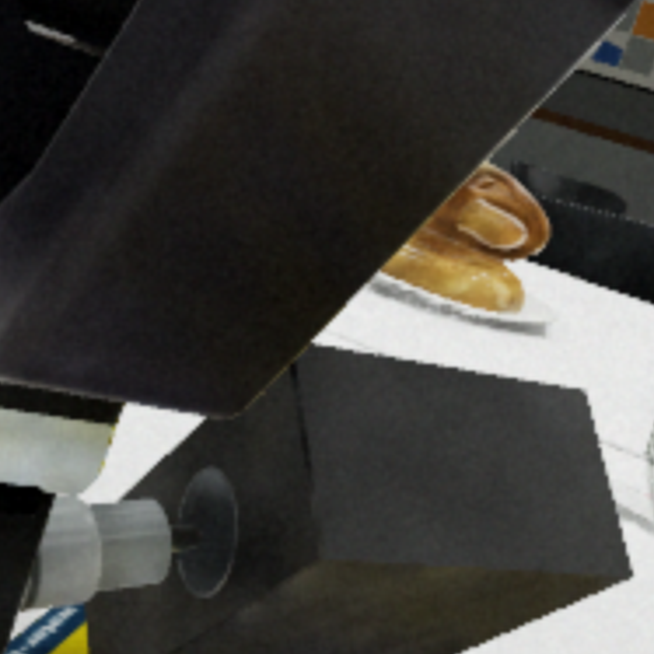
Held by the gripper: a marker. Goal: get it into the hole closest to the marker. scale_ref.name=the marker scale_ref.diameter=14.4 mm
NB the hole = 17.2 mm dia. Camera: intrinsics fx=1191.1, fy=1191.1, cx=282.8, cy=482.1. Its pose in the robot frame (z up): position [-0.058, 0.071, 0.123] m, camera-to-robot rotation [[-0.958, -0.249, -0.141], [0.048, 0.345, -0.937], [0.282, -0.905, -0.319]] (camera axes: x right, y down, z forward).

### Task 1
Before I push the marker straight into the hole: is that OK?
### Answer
Not yet. Tilt the marker's tail end 9° up in the image and 2° away from the camera, pivoting on its leading end. Then guide it straight in.
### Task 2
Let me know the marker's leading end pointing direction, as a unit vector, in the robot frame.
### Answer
[-0.86, -0.50, 0.12]
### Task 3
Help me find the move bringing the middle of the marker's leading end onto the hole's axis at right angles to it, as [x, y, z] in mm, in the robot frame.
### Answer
[0.2, -0.3, 0.4]
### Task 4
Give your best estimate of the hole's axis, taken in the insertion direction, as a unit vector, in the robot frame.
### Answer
[-0.91, -0.42, 0.00]
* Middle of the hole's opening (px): (205, 532)
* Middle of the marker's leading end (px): (201, 535)
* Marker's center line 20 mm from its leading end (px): (69, 550)
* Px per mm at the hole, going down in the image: 7.1
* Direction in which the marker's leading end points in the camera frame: [0.83, -0.07, 0.55]
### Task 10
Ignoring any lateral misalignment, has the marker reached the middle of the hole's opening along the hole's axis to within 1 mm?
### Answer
Yes
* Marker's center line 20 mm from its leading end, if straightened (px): (67, 526)
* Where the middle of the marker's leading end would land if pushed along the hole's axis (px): (205, 536)
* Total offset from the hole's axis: 1 mm
